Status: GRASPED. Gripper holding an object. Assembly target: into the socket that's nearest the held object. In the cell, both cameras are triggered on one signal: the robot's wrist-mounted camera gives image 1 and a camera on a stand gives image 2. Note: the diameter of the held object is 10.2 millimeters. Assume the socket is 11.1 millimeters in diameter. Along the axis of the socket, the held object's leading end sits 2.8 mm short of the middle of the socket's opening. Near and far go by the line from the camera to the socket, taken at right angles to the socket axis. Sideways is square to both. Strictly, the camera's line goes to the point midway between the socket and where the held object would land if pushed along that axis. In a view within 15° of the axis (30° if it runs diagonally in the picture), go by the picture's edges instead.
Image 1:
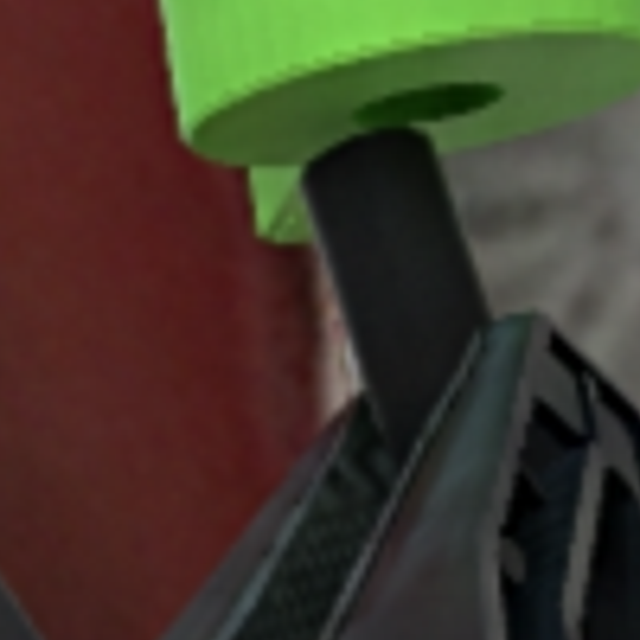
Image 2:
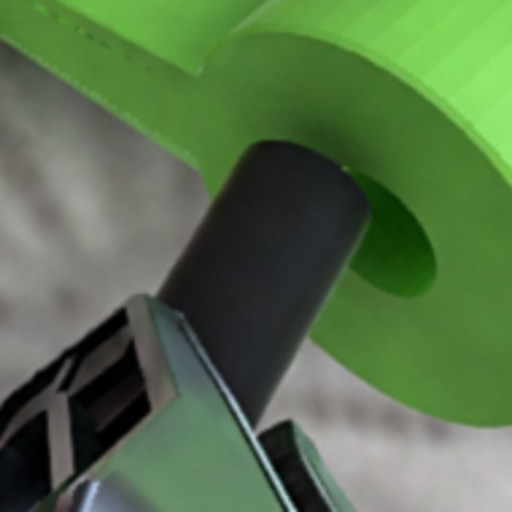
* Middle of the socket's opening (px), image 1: (427, 105)
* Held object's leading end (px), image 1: (366, 163)
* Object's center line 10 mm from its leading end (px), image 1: (407, 287)
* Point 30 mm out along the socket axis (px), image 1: (499, 527)
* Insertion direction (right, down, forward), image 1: [-0.16, -0.98, 0.13]
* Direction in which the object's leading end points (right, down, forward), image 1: [-0.28, -0.89, 0.35]
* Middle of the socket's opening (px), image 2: (373, 233)
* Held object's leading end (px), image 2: (303, 190)
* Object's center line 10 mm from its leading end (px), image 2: (242, 296)
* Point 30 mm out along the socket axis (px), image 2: (88, 496)
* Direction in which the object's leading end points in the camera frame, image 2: [0.47, -0.68, 0.56]
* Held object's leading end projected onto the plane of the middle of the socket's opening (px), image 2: (328, 168)
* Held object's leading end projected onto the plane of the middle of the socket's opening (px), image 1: (359, 125)

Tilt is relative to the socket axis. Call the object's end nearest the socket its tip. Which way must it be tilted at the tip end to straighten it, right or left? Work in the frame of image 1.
right

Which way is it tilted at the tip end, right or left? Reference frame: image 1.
left

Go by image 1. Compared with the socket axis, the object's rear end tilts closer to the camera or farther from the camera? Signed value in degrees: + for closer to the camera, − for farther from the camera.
12.7

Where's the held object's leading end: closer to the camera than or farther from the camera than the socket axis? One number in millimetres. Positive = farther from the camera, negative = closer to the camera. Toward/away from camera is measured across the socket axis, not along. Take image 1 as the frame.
2.8

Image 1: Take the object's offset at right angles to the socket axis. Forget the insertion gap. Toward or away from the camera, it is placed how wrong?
Too far away from the camera

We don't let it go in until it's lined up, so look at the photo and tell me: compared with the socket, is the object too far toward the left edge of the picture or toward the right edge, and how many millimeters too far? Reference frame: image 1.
Toward the left edge, 4.9 mm

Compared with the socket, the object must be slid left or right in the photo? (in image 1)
Right

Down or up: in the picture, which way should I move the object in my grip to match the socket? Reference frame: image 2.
down

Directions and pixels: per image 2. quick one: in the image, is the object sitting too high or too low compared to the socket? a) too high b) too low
a
